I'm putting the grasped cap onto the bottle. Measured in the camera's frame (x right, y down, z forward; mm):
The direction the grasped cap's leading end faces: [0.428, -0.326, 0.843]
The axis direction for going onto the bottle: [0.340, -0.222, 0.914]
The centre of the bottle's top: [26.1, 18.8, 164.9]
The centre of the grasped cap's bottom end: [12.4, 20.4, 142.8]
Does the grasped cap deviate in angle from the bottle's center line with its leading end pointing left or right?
right

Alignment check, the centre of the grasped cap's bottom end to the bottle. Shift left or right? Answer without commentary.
right

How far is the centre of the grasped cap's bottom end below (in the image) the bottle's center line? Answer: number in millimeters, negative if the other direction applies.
-3.7

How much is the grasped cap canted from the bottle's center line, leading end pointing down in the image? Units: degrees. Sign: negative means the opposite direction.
-7
